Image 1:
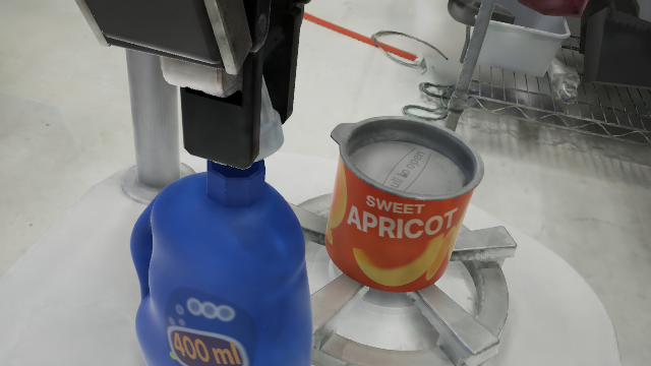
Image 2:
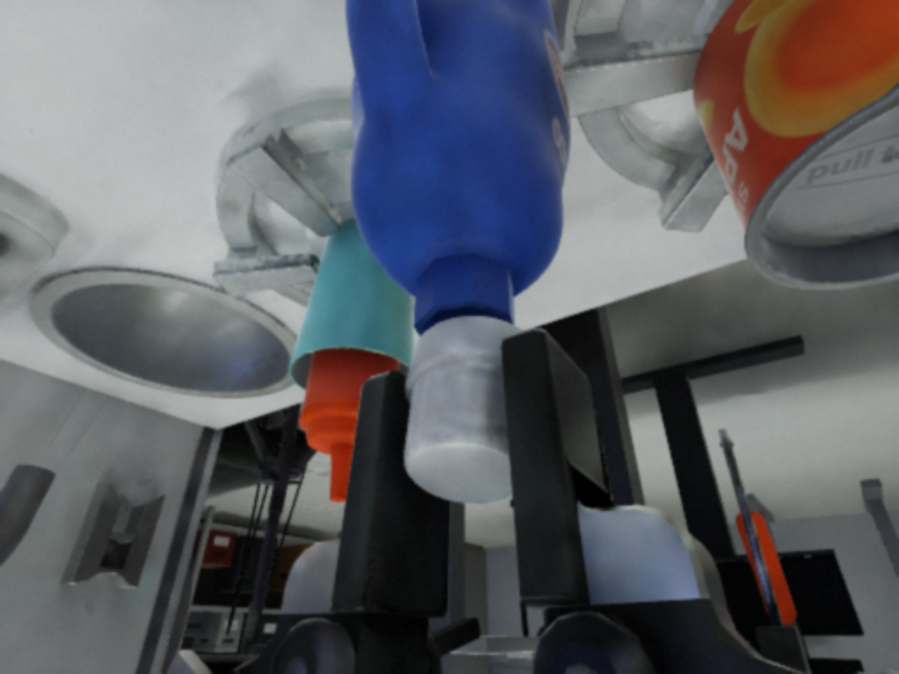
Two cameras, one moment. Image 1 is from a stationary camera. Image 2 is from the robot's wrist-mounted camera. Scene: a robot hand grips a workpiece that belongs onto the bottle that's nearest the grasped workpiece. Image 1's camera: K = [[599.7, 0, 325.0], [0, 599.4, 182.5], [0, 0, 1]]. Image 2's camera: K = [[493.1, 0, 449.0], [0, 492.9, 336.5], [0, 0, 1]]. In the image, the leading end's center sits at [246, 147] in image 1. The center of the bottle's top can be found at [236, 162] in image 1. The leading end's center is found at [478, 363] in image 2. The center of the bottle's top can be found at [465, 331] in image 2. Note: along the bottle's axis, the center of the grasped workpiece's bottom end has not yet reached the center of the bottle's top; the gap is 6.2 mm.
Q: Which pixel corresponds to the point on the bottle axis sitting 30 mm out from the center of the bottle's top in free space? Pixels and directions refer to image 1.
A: [240, 78]
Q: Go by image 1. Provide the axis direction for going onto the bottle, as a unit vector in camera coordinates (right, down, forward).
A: [-0.13, 0.79, 0.60]
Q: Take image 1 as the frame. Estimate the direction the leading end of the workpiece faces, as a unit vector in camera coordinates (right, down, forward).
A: [0.15, 0.85, 0.50]
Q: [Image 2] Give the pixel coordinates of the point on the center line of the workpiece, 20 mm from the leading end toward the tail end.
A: [466, 455]
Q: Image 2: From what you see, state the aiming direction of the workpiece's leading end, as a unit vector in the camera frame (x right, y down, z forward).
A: [0.14, -0.68, 0.72]
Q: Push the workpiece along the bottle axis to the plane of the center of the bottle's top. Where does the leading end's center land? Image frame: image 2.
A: [477, 335]
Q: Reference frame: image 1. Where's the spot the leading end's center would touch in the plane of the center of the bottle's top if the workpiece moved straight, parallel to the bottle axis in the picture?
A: [245, 162]
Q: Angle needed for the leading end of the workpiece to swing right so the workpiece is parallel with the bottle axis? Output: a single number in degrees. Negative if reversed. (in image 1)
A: -15
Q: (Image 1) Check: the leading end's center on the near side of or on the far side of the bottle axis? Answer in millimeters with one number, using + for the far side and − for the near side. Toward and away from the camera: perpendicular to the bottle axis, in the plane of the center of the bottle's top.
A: 0
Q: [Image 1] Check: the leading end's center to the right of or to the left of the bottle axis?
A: Right
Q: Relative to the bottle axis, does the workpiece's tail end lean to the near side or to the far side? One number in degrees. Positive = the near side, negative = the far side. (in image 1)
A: -8
